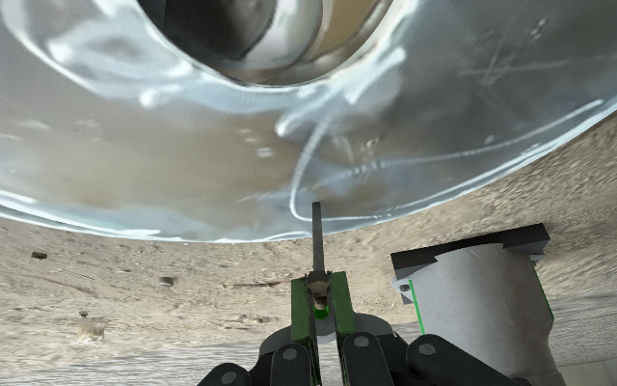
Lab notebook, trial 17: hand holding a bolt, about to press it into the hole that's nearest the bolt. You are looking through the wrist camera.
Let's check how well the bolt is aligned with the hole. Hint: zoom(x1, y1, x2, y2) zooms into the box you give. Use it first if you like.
zoom(260, 250, 360, 350)
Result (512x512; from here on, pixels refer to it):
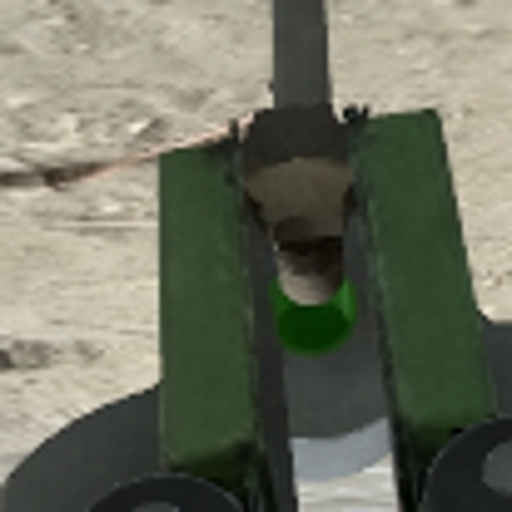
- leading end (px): [311, 275]
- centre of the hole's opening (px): [311, 308]
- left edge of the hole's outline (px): [269, 308]
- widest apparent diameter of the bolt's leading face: 66 px
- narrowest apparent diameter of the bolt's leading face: 63 px
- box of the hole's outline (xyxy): [269, 266, 352, 351]
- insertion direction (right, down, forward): [0.05, 0.50, 0.87]
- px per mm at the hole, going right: 9.8
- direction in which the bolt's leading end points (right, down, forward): [0.07, 0.62, 0.78]
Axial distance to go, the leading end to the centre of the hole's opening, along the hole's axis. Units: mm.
Can't tell exactly when looking along the axis: probably 15 to 36 mm. A side view would help.
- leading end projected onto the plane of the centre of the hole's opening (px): [315, 331]
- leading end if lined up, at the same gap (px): [306, 250]
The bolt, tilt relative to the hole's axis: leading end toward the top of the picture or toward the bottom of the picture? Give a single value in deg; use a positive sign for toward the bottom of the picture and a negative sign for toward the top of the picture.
8
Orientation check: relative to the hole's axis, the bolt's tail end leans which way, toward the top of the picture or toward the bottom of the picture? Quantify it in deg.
up, 8 degrees
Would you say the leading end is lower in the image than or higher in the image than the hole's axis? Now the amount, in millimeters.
lower, 2.3 mm
